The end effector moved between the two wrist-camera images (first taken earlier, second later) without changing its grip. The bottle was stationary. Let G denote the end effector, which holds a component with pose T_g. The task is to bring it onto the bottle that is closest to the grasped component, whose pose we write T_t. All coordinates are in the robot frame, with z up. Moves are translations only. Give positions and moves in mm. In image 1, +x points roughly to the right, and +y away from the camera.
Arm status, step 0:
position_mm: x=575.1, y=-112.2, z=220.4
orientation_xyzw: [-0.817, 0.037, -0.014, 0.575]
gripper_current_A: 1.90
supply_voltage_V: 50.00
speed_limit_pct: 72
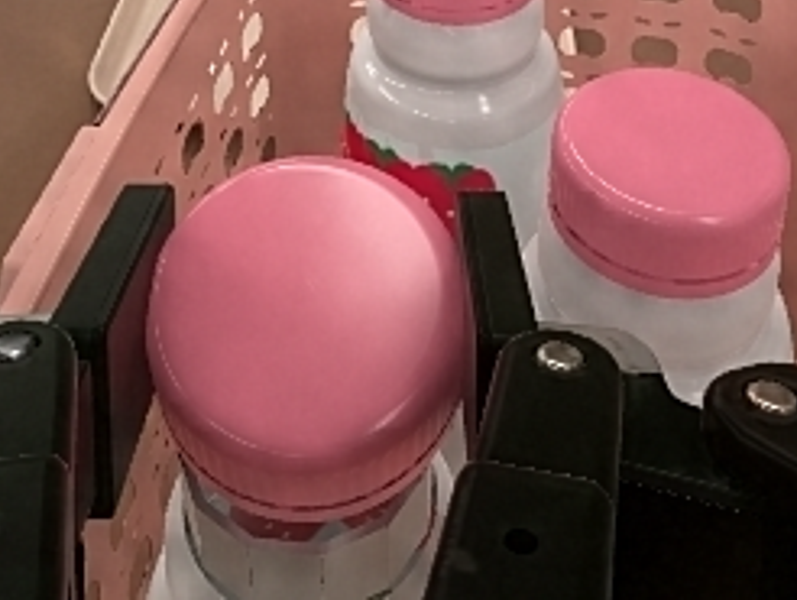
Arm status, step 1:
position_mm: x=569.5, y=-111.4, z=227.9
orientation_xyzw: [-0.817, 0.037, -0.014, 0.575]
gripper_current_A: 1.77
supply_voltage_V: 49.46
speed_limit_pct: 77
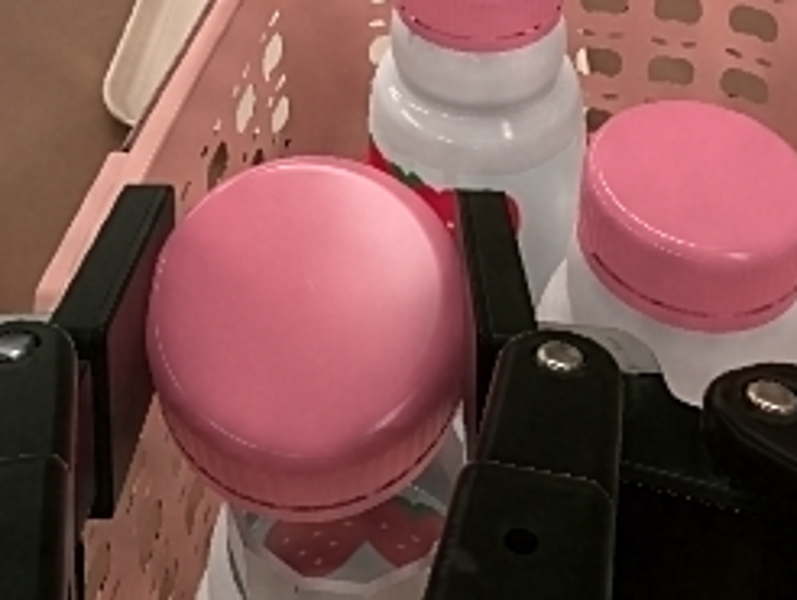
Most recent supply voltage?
49.46 V

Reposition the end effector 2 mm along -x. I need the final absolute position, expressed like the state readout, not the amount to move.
x=567.5, y=-111.4, z=227.9
